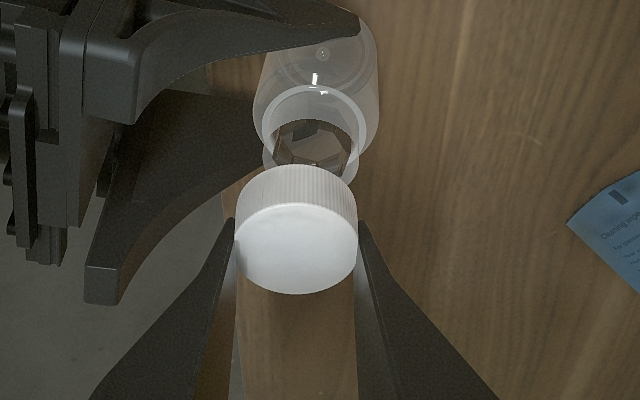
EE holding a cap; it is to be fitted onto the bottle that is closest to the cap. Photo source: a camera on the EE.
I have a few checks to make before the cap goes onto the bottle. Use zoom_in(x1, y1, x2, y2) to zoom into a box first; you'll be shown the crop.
zoom_in(160, 60, 400, 300)
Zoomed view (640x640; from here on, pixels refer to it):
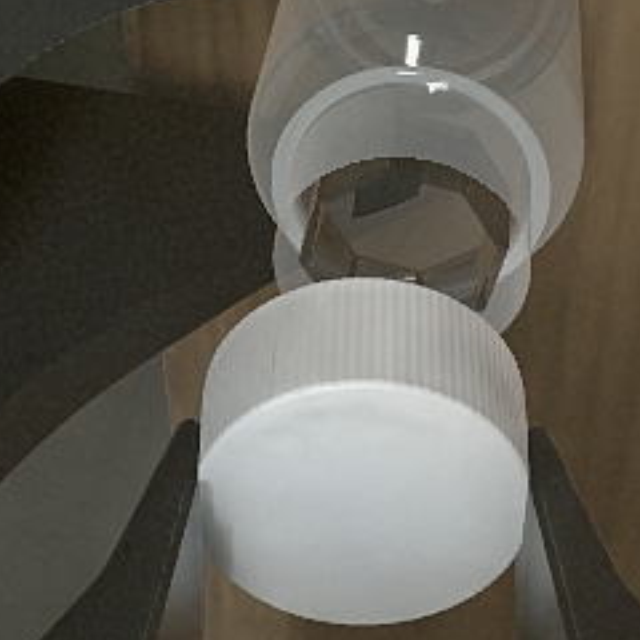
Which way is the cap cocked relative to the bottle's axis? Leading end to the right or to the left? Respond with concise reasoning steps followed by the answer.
Leading end at [364, 404]
10 mm back along its center line: [363, 463]
If it were straight, that would be at [357, 463]
The difference has a component of 6.6 px to the right
At about 8.99 px/mm, that's 6.6 / 8.99 = 0.7 mm
Its tail end leans asin(0.7 / 10) = 4° that way, so its leading end points to the left
=> Left
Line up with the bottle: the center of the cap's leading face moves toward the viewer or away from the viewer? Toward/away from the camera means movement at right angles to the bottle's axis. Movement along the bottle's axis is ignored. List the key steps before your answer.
Leading end at [364, 404], bottle at [403, 255]
Gap along the axis ≈ 22.6 mm
Pushed straight on, it lands at [378, 288]
Its miss has a component of 35.6 px away from the viewer
Scale that way ≈ 6.44 px/mm
Offset = 35.6 / 6.44 = 5.5 mm
=> Toward
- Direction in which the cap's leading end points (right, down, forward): [-0.02, -0.64, 0.77]
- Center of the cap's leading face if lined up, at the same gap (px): [391, 370]
